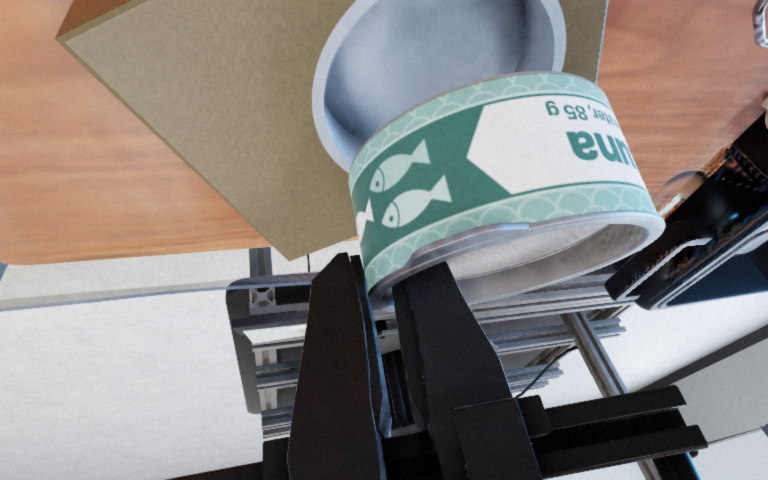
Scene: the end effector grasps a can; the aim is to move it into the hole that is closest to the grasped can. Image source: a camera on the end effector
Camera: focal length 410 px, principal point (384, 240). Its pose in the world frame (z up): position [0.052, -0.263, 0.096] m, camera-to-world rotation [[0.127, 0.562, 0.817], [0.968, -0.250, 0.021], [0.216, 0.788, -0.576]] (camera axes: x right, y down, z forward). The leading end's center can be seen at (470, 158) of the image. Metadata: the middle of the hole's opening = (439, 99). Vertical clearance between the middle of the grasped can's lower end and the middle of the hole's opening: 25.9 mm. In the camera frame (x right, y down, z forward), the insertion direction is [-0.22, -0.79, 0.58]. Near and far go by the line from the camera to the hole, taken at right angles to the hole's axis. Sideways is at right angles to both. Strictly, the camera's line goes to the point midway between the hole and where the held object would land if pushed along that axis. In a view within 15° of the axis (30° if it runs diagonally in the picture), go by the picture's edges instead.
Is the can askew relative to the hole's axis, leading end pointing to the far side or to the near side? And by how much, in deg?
14° to the near side

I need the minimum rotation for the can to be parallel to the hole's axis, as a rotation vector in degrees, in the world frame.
[-3, -16, 0]

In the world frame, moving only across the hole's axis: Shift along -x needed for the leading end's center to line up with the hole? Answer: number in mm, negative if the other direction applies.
0.1

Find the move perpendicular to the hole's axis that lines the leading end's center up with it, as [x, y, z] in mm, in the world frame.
[-0.1, -0.4, 0.0]

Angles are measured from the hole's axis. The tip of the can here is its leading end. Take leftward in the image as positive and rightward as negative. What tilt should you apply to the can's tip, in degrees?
9°

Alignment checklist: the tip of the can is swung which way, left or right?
right

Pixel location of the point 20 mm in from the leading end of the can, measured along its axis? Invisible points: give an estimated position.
(492, 229)

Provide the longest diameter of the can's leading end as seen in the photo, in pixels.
269

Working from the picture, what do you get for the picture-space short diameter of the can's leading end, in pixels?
124

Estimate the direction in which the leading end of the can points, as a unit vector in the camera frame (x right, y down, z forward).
[-0.19, -0.92, 0.33]

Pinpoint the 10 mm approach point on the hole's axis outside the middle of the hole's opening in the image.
(450, 120)

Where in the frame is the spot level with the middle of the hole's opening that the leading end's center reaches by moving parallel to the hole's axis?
(441, 99)
